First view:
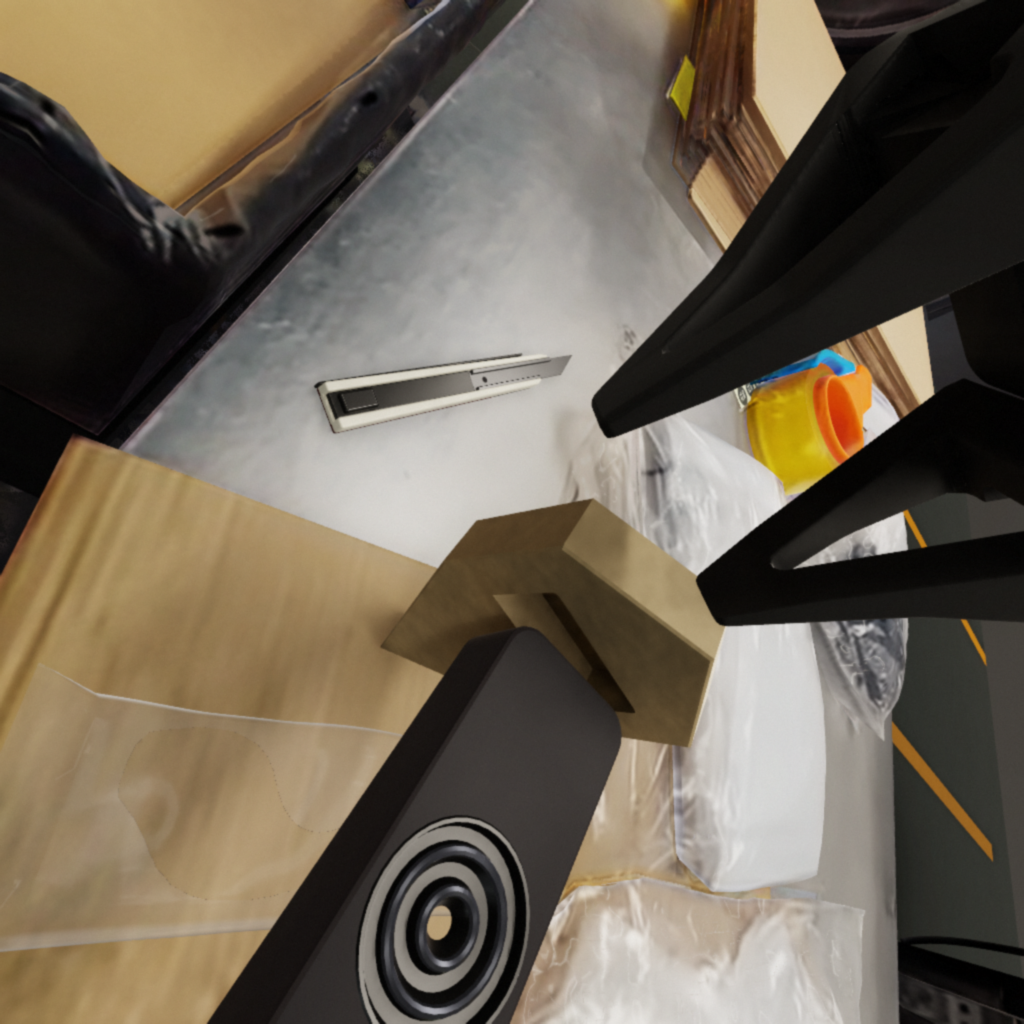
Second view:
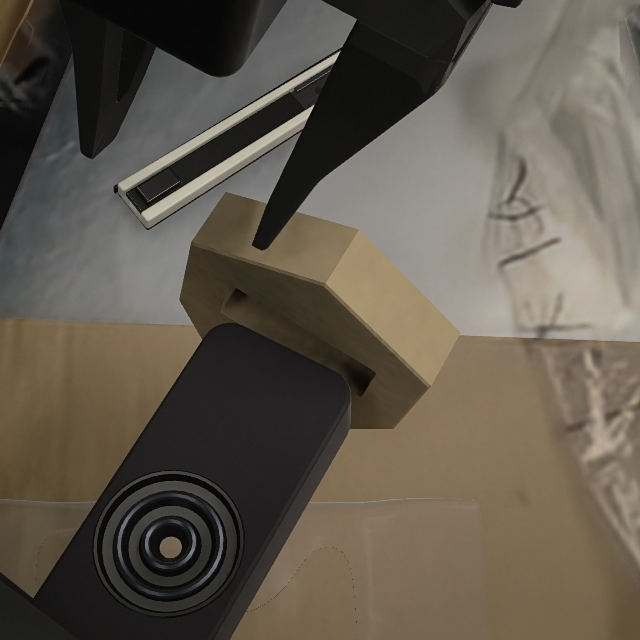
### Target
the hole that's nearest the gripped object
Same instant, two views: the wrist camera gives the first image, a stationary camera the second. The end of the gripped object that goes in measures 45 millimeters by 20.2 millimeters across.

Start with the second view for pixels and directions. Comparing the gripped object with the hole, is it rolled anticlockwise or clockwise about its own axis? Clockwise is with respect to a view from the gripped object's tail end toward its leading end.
anticlockwise
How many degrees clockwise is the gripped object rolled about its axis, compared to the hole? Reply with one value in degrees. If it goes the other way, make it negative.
-12
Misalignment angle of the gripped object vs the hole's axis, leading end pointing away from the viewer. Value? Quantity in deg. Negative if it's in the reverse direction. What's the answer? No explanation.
1
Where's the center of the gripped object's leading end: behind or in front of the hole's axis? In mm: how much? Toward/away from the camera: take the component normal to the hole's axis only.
behind, 1.9 mm
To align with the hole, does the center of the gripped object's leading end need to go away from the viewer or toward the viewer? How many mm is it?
toward, 1.9 mm
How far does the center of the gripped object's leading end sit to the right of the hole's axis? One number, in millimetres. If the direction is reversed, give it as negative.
1.5
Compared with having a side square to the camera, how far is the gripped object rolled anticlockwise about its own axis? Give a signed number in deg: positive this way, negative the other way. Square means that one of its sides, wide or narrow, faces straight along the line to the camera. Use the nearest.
14
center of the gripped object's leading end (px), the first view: (555, 672)
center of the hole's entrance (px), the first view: (565, 655)
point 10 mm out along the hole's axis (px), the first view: (549, 684)
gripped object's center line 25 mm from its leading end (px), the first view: (512, 754)
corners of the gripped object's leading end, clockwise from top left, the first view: (488, 631), (534, 619), (623, 715), (572, 718)
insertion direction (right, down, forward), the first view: [0.48, -0.62, 0.63]
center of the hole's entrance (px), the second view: (296, 341)
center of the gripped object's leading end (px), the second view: (291, 361)
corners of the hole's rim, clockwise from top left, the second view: (228, 283), (378, 373), (360, 397), (219, 312)
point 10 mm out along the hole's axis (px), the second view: (278, 370)
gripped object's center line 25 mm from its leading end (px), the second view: (245, 434)
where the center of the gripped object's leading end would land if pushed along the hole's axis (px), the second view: (299, 346)
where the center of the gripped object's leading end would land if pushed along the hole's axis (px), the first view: (562, 658)
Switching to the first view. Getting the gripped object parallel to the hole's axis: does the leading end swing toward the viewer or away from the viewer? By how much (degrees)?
toward, 1°
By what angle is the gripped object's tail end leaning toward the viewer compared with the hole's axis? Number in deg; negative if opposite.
1
